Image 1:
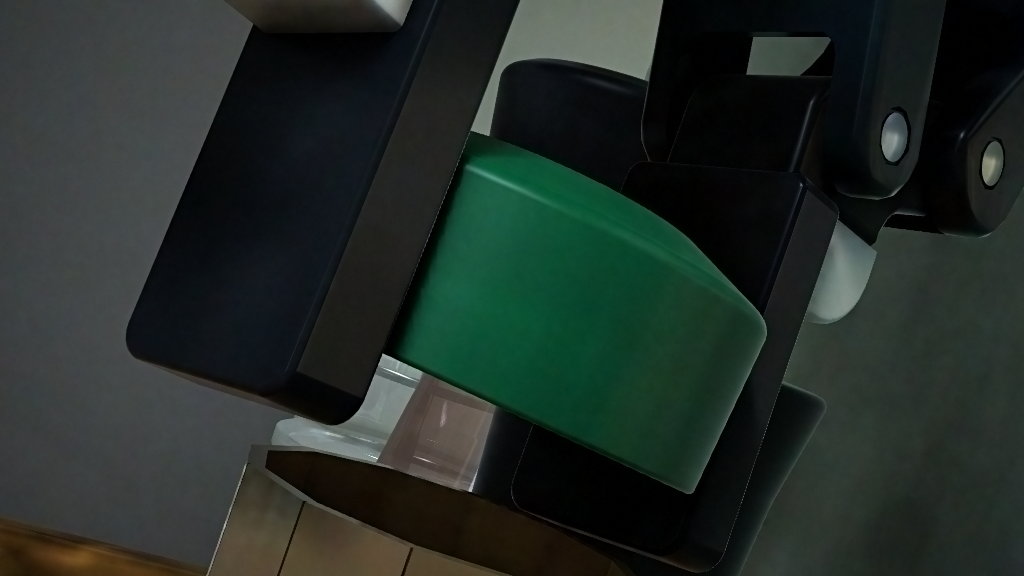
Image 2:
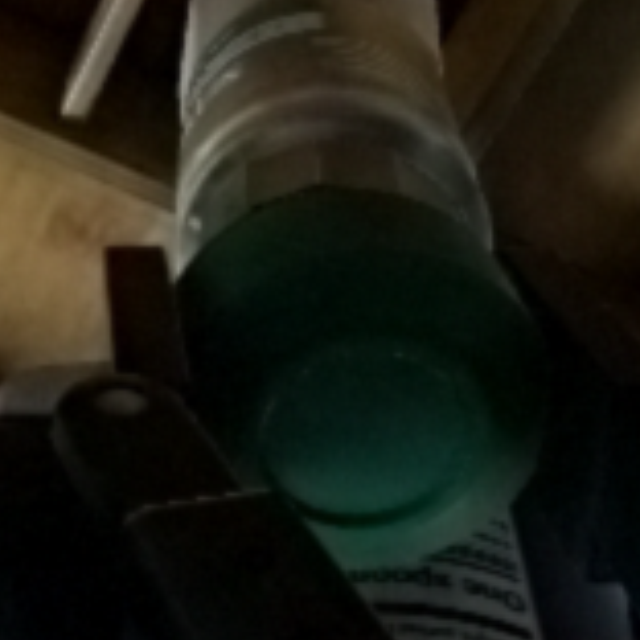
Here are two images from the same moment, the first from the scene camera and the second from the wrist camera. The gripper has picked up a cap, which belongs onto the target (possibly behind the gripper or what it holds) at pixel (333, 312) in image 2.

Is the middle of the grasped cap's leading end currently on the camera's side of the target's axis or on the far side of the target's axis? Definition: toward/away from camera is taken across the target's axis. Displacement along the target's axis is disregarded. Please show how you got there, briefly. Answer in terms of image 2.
Image 2: leading end at (333, 343), target at (333, 312)
Image 1: leading end at (467, 392), target at (448, 516)
Let g be the gap along the axis, d the offset away from image 2's camera, and s the offset to the right in image 2
s ≈ -0.4 mm
In image 2 it looks 3.6 mm out along the axis: 0.51 g + 0.86 d = 3.6
In image 1 it looks 10.2 mm out along the axis: 0.99 g - 0.1 d + 0.13 s = 10.2
Solving: g = 10.2 mm, d = -1.8 mm
Answer: camera's side

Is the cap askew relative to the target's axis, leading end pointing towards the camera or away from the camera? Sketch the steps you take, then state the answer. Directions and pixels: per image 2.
Leading end at (333, 343)
10 mm back along its center line: (349, 394)
If it were straight, that would be at (338, 393)
The difference has a component of 2.5 px away from the camera
At about 7.72 px/mm, that's 2.5 / 7.72 = 0.3 mm
Its back end leans asin(0.3 / 10) = 2° that way, so its leading end points towards the camera
Answer: towards

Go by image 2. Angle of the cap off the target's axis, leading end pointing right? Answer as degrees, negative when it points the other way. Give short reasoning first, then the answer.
Leading end at (333, 343)
10 mm back along its center line: (349, 394)
If it were straight, that would be at (338, 393)
The difference has a component of 11.3 px right
At about 9.42 px/mm, that's 11.3 / 9.42 = 1.2 mm
Its back end leans asin(1.2 / 10) = 7° that way, so its leading end points left
Answer: -7

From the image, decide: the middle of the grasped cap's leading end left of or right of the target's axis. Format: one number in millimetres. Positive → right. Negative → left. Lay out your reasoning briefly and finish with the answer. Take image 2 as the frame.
Leading end at (333, 343), target at (333, 312)
Gap along the axis ≈ 10.2 mm
Pushed straight on, it lands at (329, 299)
Its miss has a component of 3.5 px left
Scale that way ≈ 8.4 px/mm
Offset = 3.5 / 8.4 = 0.4 mm
Answer: -0.4
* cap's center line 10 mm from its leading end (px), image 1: (517, 284)
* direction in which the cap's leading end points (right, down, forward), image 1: [-0.42, 0.90, -0.08]
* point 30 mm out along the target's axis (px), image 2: (348, 462)
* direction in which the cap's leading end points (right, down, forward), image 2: [0.03, -0.44, 0.90]
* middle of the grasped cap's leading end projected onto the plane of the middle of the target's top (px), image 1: (427, 507)

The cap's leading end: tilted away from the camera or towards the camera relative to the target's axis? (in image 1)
towards

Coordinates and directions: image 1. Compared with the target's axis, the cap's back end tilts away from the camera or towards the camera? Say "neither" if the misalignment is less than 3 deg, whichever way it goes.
away
